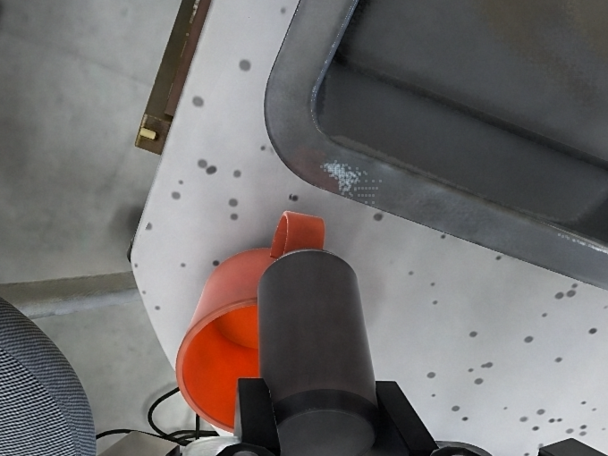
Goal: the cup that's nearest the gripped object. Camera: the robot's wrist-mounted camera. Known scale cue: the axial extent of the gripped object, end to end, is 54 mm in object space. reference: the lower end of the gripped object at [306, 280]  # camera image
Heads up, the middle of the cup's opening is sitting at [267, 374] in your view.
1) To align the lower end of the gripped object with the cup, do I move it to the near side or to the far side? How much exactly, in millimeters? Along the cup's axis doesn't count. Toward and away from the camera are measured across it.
36 mm to the far side
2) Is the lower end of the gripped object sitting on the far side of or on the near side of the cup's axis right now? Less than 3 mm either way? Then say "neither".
Near side
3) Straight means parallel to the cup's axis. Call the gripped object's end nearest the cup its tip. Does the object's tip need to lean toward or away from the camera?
It needs to lean away from the camera.
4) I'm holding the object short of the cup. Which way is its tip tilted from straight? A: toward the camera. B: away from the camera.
A
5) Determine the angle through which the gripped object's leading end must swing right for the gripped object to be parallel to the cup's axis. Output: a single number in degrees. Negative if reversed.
-0.8
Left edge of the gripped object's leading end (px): [262, 284]
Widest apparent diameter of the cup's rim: 170 px
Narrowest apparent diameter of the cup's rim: 128 px
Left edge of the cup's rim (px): [183, 380]
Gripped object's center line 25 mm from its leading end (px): [313, 346]
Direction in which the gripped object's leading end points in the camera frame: [0.01, -0.72, 0.69]
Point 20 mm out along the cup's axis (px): [269, 419]
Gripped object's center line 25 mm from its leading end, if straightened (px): [314, 335]
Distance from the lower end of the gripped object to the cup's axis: 39 mm
